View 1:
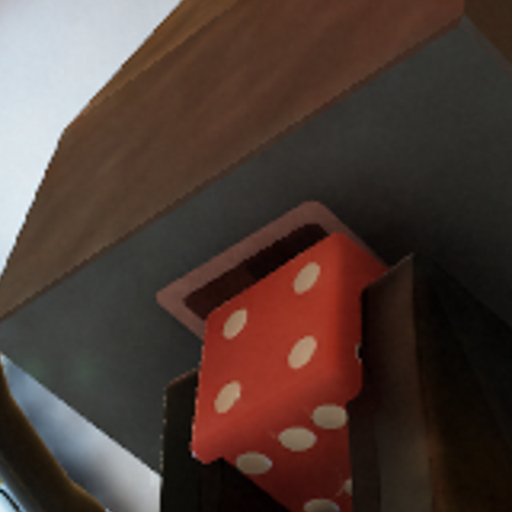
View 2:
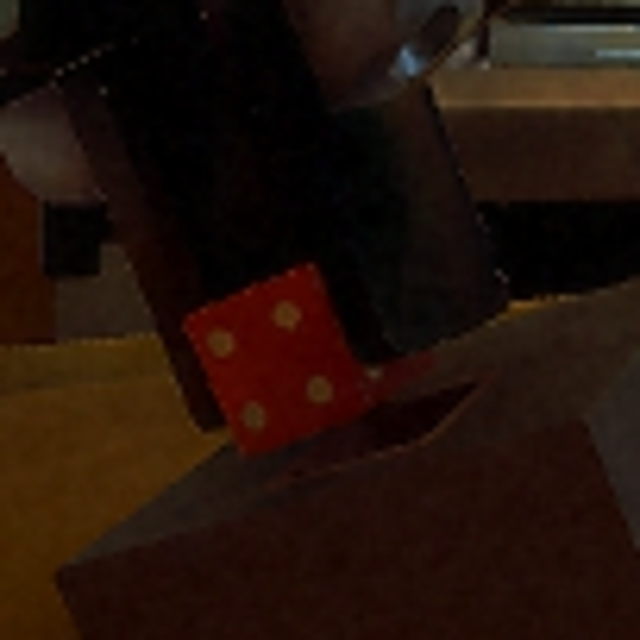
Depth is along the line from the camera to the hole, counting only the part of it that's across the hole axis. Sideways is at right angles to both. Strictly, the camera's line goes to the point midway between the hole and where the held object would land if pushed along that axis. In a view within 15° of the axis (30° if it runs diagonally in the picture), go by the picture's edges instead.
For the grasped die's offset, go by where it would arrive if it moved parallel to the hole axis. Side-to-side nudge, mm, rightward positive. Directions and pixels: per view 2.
3 mm
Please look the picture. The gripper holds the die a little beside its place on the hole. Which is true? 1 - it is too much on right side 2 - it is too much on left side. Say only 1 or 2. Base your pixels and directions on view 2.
2
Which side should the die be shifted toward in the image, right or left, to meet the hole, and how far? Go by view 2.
Right, 3 mm
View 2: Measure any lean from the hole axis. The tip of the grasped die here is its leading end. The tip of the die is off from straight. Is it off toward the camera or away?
toward
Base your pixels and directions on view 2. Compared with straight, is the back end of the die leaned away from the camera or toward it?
Away from the camera
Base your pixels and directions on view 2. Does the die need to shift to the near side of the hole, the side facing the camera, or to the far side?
near
